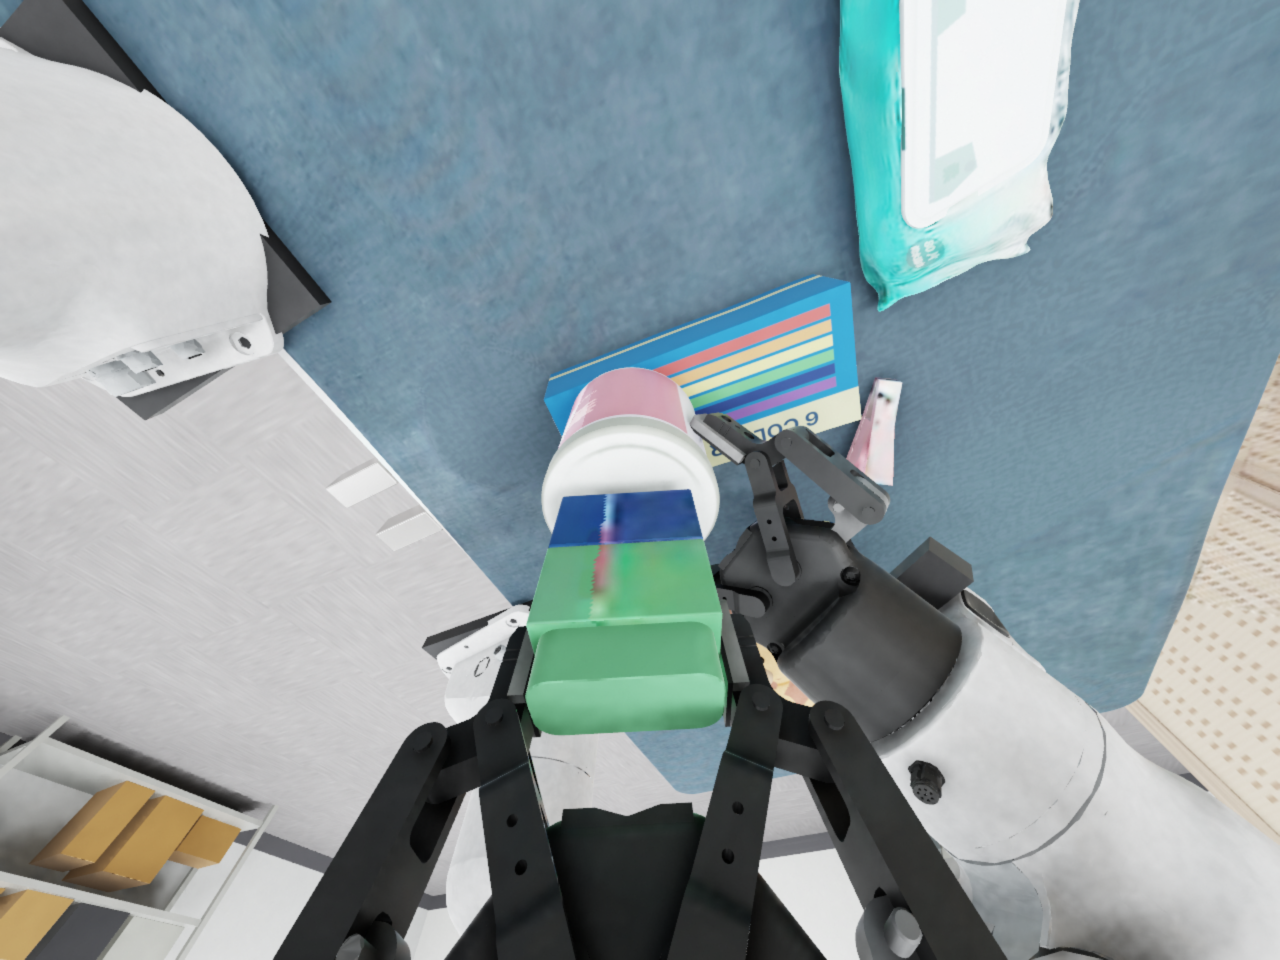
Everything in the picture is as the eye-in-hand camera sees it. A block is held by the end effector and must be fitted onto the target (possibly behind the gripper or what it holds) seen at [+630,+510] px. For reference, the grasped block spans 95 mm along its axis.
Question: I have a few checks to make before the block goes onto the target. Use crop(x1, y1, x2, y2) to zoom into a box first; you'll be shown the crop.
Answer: crop(450, 310, 970, 830)
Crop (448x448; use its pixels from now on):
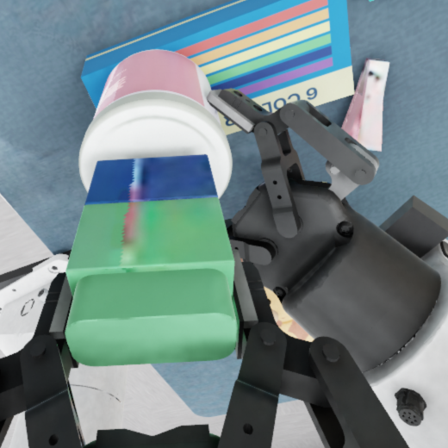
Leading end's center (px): (155, 200)
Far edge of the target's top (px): (153, 227)
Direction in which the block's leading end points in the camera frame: [-0.02, -0.49, 0.87]
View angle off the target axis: 37°
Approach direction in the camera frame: [0.00, -0.54, 0.84]
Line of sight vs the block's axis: 38°
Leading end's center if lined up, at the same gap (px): (154, 189)
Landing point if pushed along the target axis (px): (156, 184)
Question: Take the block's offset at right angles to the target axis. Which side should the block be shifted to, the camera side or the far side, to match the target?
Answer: The camera side, 9.1 mm.
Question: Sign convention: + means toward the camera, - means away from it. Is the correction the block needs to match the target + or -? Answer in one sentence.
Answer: The correction is +.
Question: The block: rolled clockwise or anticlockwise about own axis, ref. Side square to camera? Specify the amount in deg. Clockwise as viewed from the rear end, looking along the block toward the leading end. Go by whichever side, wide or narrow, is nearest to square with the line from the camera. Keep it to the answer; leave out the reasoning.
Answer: Anticlockwise, 4°
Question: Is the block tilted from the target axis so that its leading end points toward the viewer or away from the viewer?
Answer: Away
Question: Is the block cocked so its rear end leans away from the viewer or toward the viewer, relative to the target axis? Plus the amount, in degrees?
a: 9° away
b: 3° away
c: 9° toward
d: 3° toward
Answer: d
